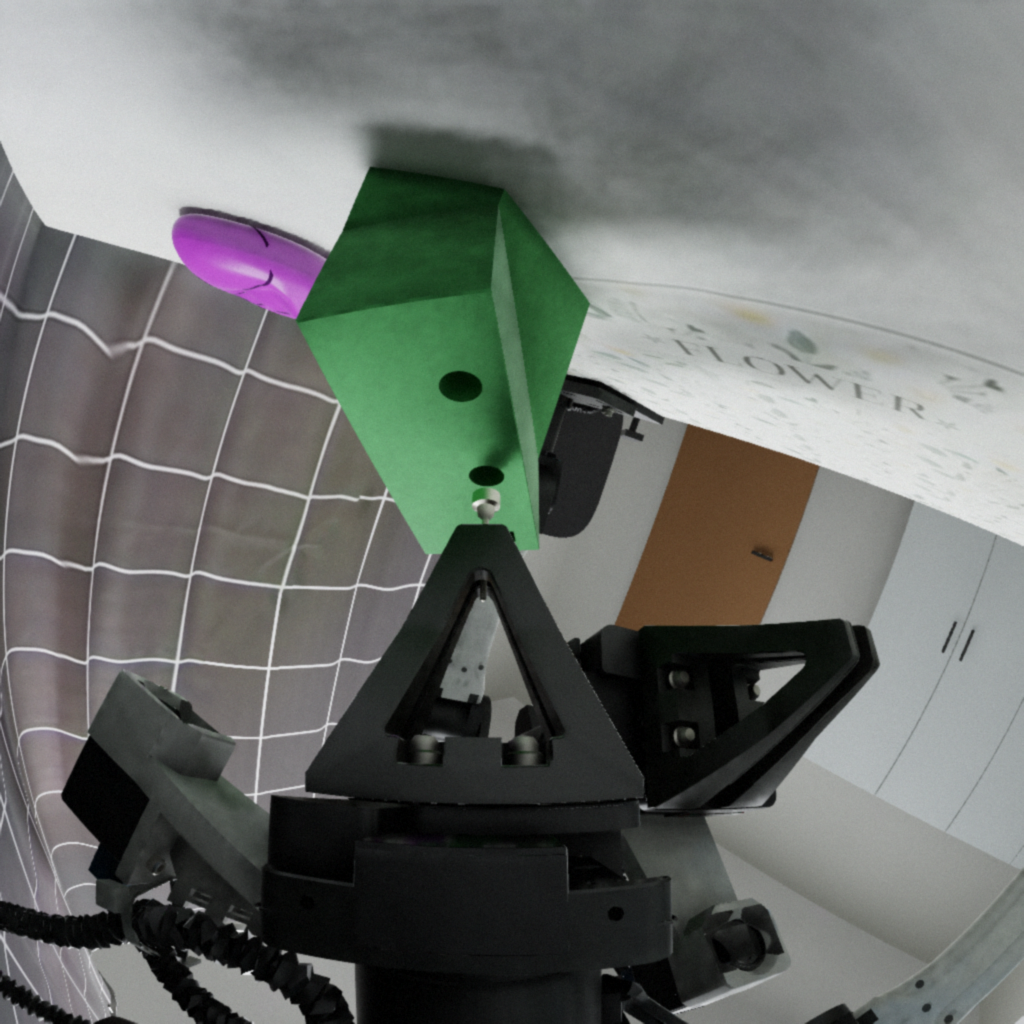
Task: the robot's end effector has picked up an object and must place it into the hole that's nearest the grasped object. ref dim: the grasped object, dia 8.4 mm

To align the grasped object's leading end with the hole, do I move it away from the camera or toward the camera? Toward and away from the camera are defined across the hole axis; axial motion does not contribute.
away
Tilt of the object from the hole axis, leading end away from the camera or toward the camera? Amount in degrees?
toward, 0.1°
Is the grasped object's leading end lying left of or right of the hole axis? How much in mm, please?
right, 0.3 mm
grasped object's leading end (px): (486, 495)
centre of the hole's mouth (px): (486, 476)
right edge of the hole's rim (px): (504, 477)
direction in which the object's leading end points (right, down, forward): [0.00, -0.85, 0.52]
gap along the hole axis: 8.2 mm
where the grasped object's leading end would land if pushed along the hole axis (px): (487, 473)
